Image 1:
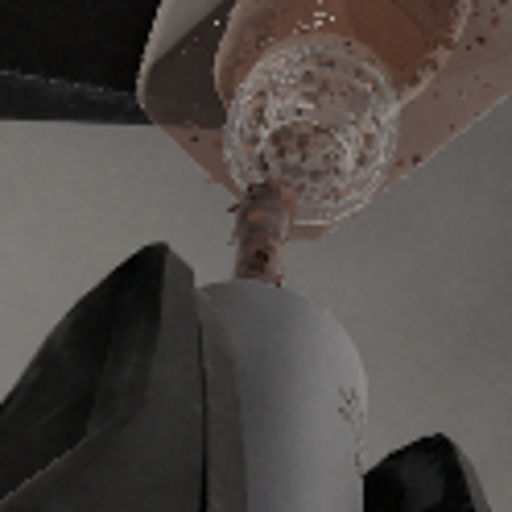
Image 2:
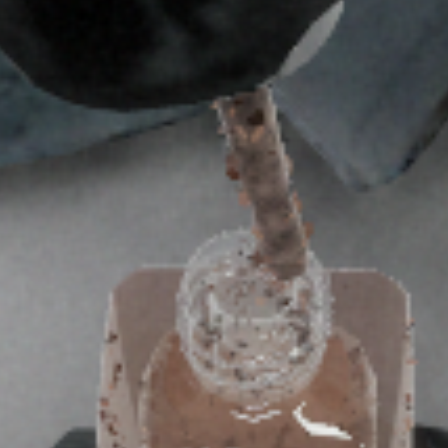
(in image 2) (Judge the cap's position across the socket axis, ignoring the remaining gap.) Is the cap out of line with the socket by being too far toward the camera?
Yes
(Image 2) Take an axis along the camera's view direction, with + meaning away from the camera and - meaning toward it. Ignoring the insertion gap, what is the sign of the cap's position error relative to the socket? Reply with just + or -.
-
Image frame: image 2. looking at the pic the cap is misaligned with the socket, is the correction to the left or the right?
to the left
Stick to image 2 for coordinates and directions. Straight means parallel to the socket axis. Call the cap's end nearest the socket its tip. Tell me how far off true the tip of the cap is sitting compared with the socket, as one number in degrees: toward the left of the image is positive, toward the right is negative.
-10°
